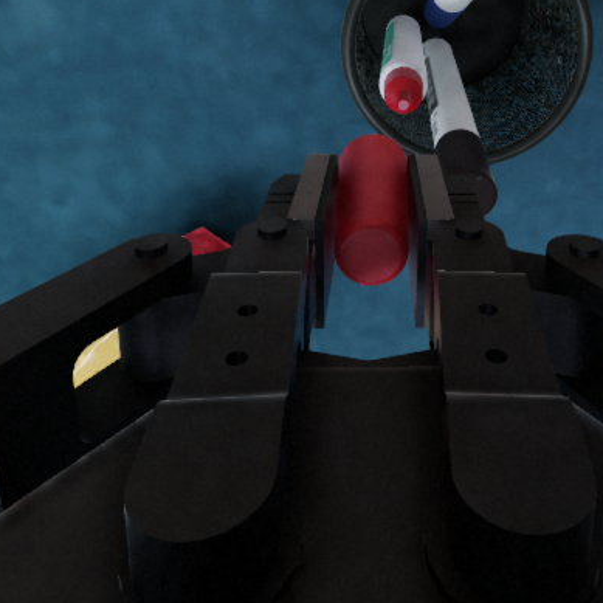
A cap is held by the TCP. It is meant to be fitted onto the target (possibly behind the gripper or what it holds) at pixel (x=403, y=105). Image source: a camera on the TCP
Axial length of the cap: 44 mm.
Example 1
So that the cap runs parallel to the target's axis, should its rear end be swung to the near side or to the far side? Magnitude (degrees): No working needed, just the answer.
Near side, 1°

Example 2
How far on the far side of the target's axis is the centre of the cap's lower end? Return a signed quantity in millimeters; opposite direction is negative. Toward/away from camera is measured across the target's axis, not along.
+5.8

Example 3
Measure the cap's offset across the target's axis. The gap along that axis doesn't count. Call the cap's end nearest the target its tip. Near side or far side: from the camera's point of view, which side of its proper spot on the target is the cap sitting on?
Far side

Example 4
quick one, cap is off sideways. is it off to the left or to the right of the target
to the left

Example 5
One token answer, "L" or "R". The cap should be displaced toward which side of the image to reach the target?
R
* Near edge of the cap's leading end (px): (371, 133)
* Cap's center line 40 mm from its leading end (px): (371, 246)
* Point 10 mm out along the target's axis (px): (404, 115)
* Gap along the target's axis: 33.0 mm
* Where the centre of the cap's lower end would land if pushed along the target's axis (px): (373, 125)
